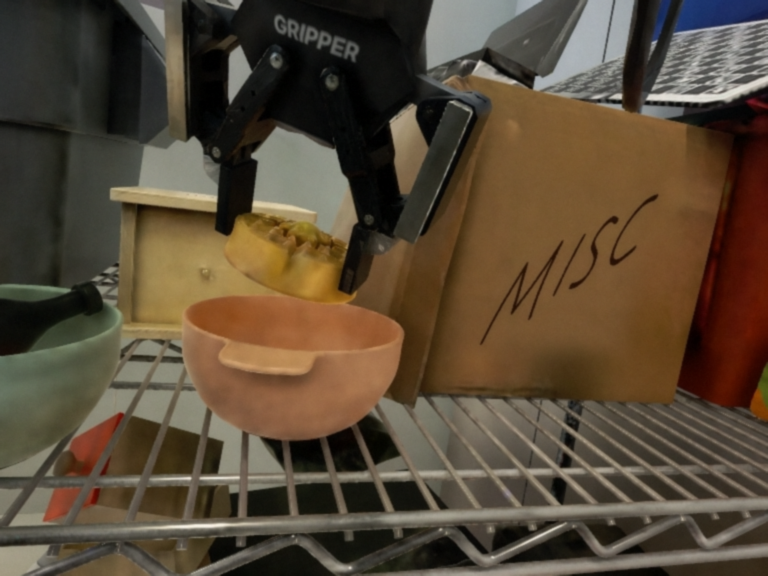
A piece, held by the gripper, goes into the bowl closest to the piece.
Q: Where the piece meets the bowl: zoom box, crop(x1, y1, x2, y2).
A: crop(100, 110, 540, 550)
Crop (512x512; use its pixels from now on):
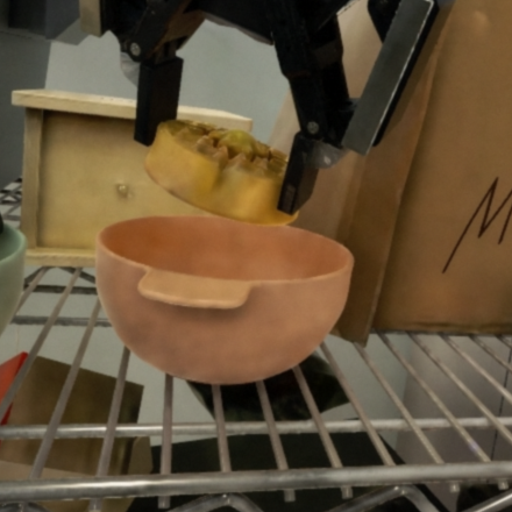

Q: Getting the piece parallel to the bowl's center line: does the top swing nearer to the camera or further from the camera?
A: Further

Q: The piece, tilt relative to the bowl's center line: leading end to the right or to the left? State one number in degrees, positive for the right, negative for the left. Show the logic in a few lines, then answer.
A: Leading end at (221,191)
30 mm back along its center line: (243,132)
If it were straight, that would be at (228,127)
The difference has a component of 15.5 px to the right
At about 2.22 px/mm, that's 15.5 / 2.22 = 7.0 mm
Its top leans asin(7.0 / 30) = 13° that way, so its leading end points to the left
Final answer: -13

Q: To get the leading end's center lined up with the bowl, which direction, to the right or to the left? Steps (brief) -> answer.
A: Leading end at (221,191), bowl at (230,242)
Gap along the axis ≈ 23.6 mm
Pushed straight in, it lands at (217,240)
Its miss has a component of 13.2 px to the left
Scale that way ≈ 2.14 px/mm
Offset = 13.2 / 2.14 = 6.2 mm
Final answer: Right
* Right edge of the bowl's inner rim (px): (347,252)
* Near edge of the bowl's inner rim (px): (228,278)
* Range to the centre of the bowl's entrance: 28.0 cm
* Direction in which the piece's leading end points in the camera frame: [-0.37, 0.89, 0.26]
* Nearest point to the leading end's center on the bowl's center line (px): (235,193)
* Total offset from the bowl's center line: 6.2 mm
